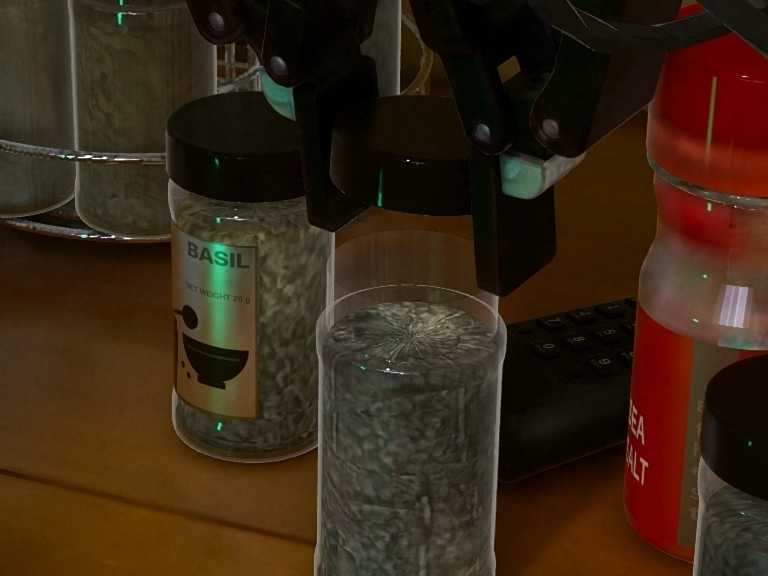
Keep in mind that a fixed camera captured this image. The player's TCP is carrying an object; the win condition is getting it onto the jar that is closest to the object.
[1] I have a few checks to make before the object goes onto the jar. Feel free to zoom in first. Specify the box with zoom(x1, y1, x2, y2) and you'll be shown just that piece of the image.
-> zoom(270, 100, 610, 440)
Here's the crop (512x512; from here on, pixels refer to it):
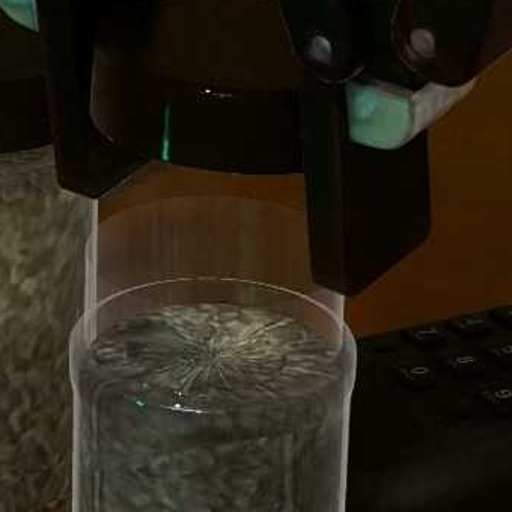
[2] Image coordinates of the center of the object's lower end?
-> [238, 120]
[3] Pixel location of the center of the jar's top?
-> [213, 336]
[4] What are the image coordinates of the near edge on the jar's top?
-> [211, 403]
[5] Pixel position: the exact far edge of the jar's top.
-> [215, 273]
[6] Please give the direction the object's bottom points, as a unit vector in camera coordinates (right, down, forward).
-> [-0.07, 0.92, 0.39]
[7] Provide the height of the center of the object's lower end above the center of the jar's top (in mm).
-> 35.6
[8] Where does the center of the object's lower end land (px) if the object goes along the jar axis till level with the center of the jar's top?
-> [232, 331]
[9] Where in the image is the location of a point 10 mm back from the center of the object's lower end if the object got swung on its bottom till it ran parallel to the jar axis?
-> [240, 58]
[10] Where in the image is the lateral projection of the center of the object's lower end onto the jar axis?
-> [219, 124]
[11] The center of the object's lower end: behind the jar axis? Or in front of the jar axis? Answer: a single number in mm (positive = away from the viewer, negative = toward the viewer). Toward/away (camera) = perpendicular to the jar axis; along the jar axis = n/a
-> 1.6
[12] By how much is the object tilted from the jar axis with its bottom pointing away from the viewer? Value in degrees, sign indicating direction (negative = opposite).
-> -3.1
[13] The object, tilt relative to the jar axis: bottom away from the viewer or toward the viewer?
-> Toward
